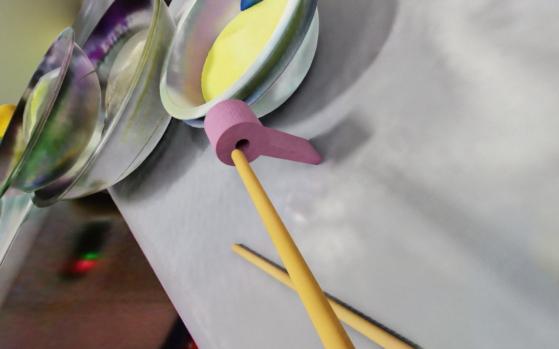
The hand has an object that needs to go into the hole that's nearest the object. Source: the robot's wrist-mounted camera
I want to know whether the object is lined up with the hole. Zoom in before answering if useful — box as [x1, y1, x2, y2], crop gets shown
[190, 110, 290, 210]
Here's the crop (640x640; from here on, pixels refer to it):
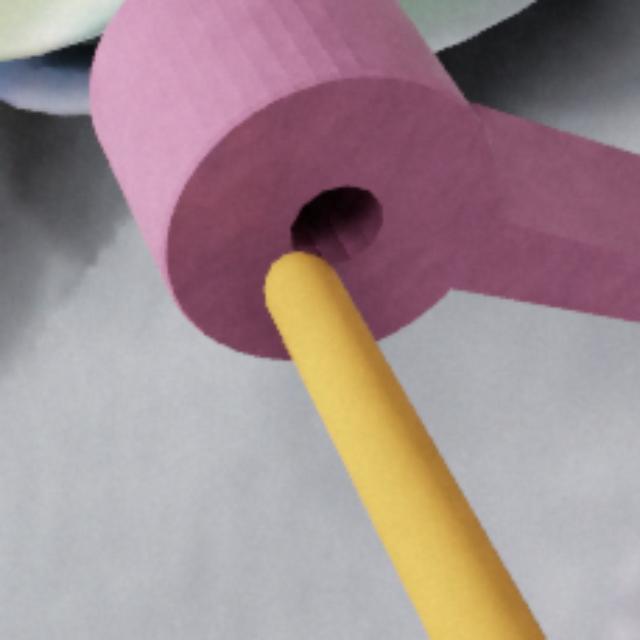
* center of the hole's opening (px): (337, 226)
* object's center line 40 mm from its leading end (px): (445, 559)
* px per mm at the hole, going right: 10.9
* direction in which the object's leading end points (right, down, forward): [-0.38, -0.55, 0.74]
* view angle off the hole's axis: 43°
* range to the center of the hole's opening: 17.4 cm
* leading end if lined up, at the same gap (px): (369, 282)

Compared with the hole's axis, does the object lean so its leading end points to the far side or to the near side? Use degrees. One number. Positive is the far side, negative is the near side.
9

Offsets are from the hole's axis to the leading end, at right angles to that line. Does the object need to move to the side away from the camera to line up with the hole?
Yes

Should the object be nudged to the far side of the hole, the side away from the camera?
Yes
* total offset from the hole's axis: 7.2 mm
